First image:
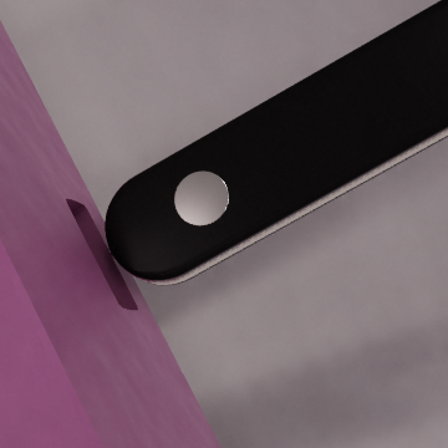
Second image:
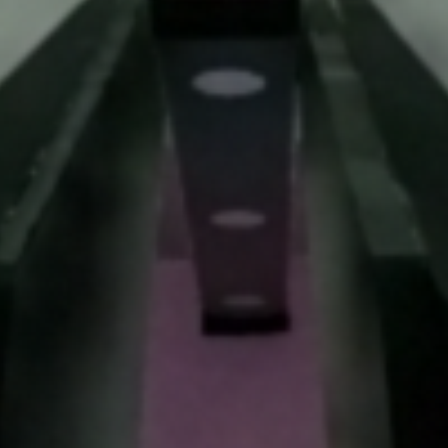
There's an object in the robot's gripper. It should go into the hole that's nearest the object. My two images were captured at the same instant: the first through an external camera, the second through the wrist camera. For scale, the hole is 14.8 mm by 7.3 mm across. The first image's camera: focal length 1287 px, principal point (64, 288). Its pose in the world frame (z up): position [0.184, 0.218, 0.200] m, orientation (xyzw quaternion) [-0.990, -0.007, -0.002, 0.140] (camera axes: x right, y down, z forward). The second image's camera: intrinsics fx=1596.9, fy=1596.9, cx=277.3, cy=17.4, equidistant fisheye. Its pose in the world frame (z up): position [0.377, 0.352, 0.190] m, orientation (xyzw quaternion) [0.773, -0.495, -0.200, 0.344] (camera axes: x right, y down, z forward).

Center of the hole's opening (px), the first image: (102, 254)
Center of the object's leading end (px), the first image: (114, 255)
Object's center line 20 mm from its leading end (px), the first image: (264, 170)
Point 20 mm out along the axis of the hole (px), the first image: (250, 166)
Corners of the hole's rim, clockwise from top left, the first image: (63, 196), (85, 204), (140, 311), (120, 308)
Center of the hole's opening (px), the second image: (242, 312)
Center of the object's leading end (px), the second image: (244, 300)
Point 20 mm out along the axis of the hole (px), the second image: (239, 292)
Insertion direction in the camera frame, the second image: [0.00, 0.32, 0.95]
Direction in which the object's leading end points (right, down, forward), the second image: [-0.01, 0.38, 0.92]
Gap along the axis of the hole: 1 mm
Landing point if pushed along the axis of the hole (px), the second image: (244, 301)
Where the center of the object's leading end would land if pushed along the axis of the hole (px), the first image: (108, 258)

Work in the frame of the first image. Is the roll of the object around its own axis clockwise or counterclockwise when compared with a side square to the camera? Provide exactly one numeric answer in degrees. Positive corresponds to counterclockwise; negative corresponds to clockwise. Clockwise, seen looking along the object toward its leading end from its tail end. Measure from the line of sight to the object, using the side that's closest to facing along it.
-16

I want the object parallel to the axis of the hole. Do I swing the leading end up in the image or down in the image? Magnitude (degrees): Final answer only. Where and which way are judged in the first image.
2° down

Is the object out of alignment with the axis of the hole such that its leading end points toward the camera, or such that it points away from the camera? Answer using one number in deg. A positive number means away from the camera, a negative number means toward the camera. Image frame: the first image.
-3

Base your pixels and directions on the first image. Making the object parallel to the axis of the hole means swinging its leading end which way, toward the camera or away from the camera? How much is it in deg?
3° away

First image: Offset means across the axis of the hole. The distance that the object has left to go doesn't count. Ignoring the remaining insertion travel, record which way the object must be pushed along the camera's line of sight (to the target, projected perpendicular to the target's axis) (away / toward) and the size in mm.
Toward, 2 mm

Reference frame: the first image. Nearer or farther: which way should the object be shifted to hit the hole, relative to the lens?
Nearer
